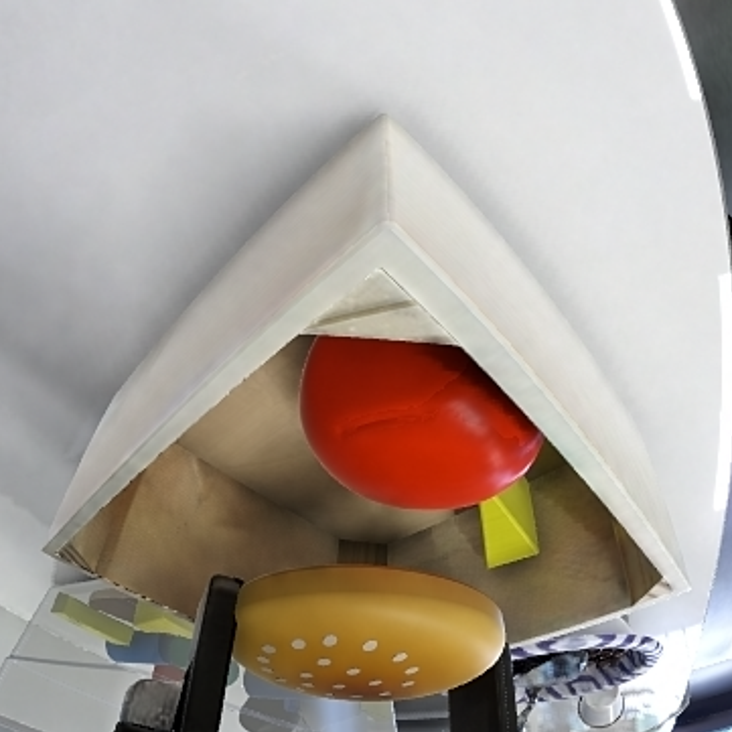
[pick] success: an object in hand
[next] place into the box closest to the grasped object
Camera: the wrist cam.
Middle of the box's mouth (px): [361, 593]
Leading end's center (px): [363, 623]
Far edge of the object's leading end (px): [360, 662]
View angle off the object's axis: 68.7°
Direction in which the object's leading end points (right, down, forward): [0.08, -0.72, 0.69]
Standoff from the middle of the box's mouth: 6 mm
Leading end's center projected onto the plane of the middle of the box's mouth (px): [365, 601]
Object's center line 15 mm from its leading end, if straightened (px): [359, 680]
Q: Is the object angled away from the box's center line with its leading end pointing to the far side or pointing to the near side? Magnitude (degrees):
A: Far side, 1.0°
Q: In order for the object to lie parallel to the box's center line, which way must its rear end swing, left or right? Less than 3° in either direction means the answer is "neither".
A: neither
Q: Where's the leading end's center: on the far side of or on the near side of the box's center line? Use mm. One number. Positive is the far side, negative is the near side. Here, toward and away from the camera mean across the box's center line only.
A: 5
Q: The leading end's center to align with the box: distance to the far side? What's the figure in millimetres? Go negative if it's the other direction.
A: -5
